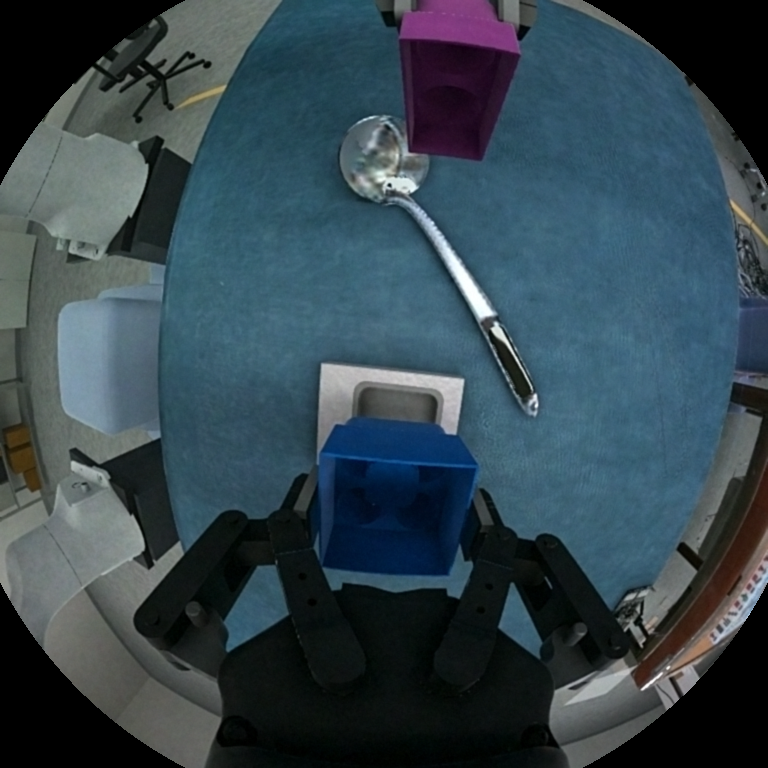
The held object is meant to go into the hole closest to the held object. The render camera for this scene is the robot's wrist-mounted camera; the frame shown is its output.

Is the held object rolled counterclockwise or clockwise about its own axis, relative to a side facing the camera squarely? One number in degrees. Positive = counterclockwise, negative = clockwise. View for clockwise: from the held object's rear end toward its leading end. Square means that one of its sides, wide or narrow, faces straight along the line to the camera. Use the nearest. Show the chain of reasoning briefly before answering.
Across its leading end, its midline runs from (341, 462) to (440, 470)
Square to the camera, that would run from (341, 467) to (440, 465)
So it's rolled about 7° clockwise
=> -7
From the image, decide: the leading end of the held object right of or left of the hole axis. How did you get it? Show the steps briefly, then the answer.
Leading end at (391, 467), hole at (394, 428)
Gap along the axis ≈ 59.0 mm
Pushed straight in, it lands at (397, 435)
Its miss has a component of 4.5 px right
Scale that way ≈ 1.29 px/mm
Offset = 4.5 / 1.29 = 3.5 mm
=> right
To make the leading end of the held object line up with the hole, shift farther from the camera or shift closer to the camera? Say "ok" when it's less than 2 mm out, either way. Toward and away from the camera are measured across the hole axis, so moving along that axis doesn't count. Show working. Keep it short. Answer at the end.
Leading end at (391, 467), hole at (394, 428)
Gap along the axis ≈ 59.0 mm
Pushed straight in, it lands at (397, 435)
Its miss has a component of 6.0 px farther from the camera
Scale that way ≈ 1.22 px/mm
Offset = 6.0 / 1.22 = 4.9 mm
=> closer
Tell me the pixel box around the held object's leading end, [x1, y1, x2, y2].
[339, 414, 448, 510]
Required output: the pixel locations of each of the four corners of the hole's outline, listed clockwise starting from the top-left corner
(359, 385), (439, 394), (428, 468), (353, 458)
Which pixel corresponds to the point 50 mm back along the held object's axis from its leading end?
(392, 516)
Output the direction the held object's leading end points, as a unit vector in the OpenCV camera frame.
[0.01, -0.18, 0.98]
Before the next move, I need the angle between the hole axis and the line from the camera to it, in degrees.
18°
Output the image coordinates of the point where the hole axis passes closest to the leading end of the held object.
(387, 458)
